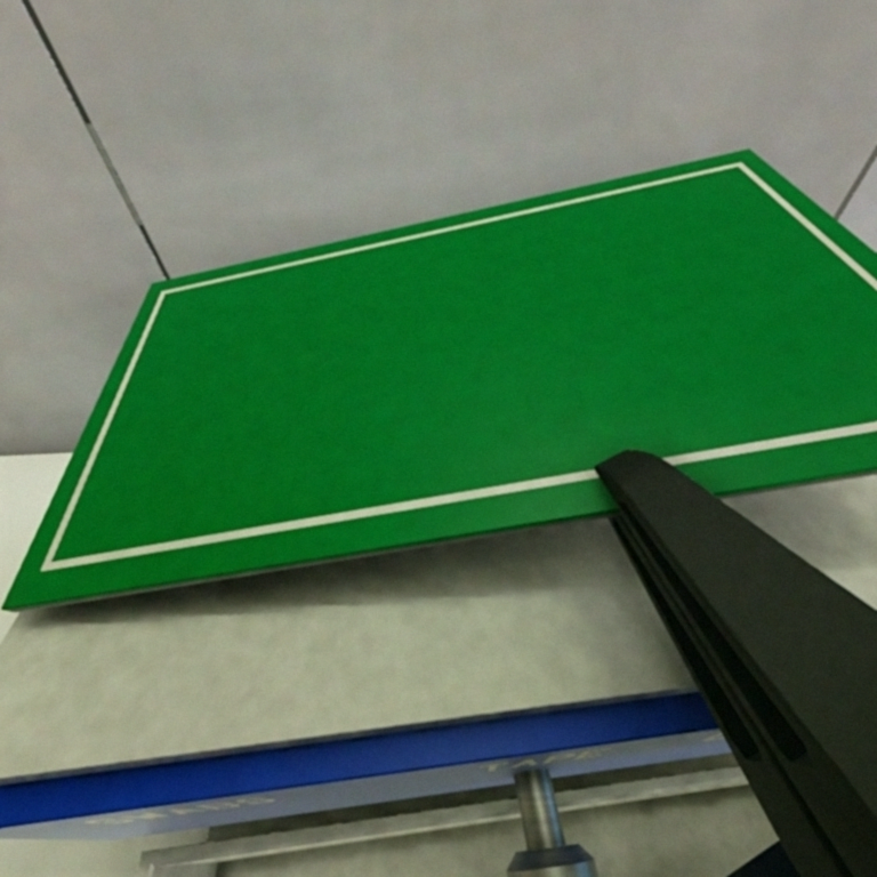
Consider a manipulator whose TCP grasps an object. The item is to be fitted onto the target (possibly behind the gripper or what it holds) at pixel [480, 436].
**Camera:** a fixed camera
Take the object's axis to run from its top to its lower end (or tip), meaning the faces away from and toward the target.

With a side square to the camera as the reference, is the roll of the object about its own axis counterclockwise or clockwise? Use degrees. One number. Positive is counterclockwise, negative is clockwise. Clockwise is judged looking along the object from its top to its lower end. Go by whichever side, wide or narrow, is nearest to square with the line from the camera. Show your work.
Across its lower end, its midline runs from (105, 410) to (860, 259)
Square to the camera, that would run from (105, 409) to (860, 259)
So it's rolled about 0°
Answer: 0
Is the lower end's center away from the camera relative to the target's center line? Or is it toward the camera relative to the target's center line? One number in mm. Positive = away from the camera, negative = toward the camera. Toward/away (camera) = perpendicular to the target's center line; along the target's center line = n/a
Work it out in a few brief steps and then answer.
Lower end at (454, 340), target at (480, 436)
Gap along the axis ≈ 35.5 mm
Pushed straight on, it lands at (455, 424)
Its miss has a component of 10.9 px away from the camera
Scale that way ≈ 1.93 px/mm
Offset = 10.9 / 1.93 = 5.6 mm
Answer: 5.6
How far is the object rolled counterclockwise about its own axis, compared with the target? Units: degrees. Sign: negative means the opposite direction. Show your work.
Across its lower end, its midline runs from (105, 410) to (860, 259)
Matched to the target, that would run from (103, 415) to (854, 254)
So it's rolled about 1° clockwise
Answer: -1
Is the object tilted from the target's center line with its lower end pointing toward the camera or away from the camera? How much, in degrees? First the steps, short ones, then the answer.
Lower end at (454, 340)
10 mm back along its center line: (450, 314)
If it were straight, that would be at (454, 310)
The difference has a component of 3.6 px toward the camera
At about 1.74 px/mm, that's 3.6 / 1.74 = 2.1 mm
Its top leans asin(2.1 / 10) = 12° that way, so its lower end points away from the camera
Answer: 12 deg away
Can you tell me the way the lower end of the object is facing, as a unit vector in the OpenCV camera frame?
[0.17, 0.54, 0.83]
